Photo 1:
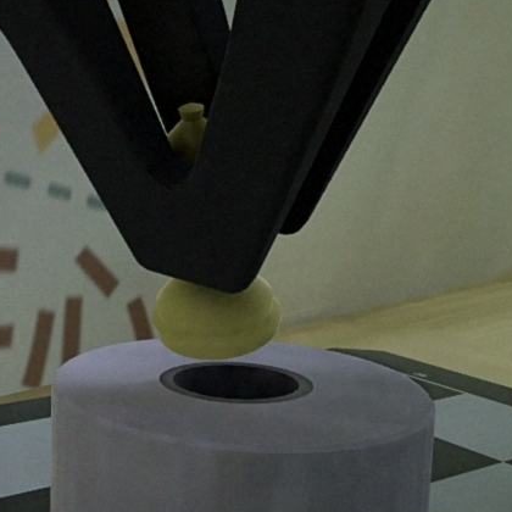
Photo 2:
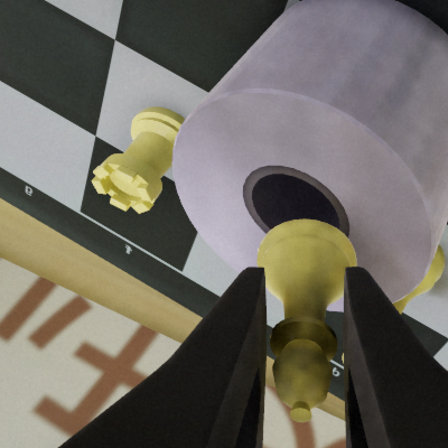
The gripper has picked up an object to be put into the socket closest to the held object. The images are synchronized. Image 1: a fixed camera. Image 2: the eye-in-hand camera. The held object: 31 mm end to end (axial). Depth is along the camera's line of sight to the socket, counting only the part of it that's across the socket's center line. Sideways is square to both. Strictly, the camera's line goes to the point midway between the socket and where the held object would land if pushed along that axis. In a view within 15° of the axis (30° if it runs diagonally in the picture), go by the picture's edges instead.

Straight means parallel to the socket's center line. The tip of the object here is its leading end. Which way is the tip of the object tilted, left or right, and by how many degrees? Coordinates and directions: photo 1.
Right, 5 degrees
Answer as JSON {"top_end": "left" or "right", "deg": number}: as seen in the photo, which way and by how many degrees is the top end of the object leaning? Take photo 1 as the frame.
{"top_end": "left", "deg": 5}
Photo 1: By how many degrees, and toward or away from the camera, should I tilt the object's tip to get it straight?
23 degrees, toward the camera.
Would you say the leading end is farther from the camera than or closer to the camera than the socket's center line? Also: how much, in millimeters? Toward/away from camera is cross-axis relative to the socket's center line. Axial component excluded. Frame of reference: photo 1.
closer, 5.7 mm
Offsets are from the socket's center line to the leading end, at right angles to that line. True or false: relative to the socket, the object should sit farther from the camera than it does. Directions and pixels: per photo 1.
True
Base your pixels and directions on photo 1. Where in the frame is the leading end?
[217, 323]
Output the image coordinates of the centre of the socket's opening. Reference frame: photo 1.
[235, 381]
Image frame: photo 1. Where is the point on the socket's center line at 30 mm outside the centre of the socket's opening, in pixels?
[243, 167]
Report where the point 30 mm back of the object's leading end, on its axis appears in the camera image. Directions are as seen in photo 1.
[201, 115]
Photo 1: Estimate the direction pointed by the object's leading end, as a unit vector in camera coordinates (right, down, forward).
[0.16, 0.85, 0.50]
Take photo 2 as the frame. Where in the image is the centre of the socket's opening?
[295, 211]
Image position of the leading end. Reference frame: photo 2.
[307, 256]
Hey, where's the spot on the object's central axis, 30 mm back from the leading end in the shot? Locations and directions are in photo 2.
[306, 404]
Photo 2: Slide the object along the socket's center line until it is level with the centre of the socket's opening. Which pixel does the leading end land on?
[327, 219]
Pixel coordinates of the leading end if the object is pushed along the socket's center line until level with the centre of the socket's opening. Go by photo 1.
[214, 391]
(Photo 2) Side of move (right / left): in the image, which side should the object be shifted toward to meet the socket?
Left
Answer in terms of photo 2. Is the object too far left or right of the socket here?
right
